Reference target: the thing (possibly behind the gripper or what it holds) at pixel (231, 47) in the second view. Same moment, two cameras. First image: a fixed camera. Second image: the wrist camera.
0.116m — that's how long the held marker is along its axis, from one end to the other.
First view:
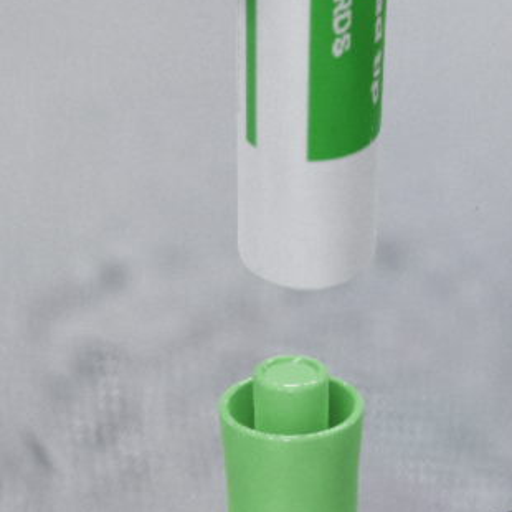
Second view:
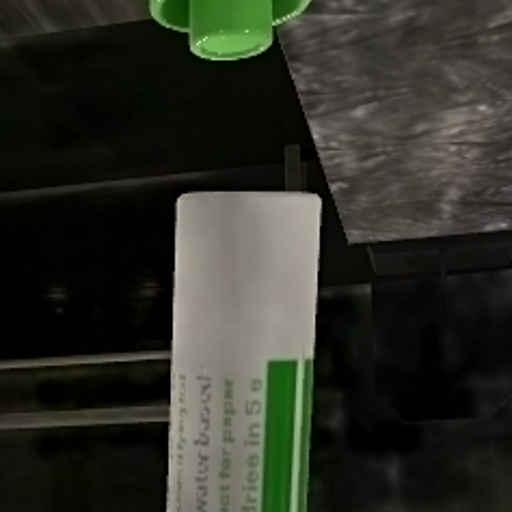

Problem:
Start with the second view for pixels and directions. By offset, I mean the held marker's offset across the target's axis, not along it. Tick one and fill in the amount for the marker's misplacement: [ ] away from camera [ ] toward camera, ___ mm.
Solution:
Away from camera, 1.7 mm
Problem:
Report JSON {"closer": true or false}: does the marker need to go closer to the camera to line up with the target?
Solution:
{"closer": true}
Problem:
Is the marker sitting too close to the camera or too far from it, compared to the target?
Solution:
Too far
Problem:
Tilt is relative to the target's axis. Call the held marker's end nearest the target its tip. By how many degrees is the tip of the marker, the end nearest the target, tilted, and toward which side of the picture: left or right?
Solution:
3.9° to the right
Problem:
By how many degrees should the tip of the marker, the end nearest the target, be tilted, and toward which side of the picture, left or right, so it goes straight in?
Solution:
3.9° to the left
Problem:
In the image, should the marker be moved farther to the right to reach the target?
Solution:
No
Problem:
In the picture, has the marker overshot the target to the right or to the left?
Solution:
It has overshot to the right.
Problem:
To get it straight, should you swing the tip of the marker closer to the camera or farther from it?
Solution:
farther
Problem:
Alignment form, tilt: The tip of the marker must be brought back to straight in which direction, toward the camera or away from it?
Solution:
The tip must be brought back 10.3° away from the camera.
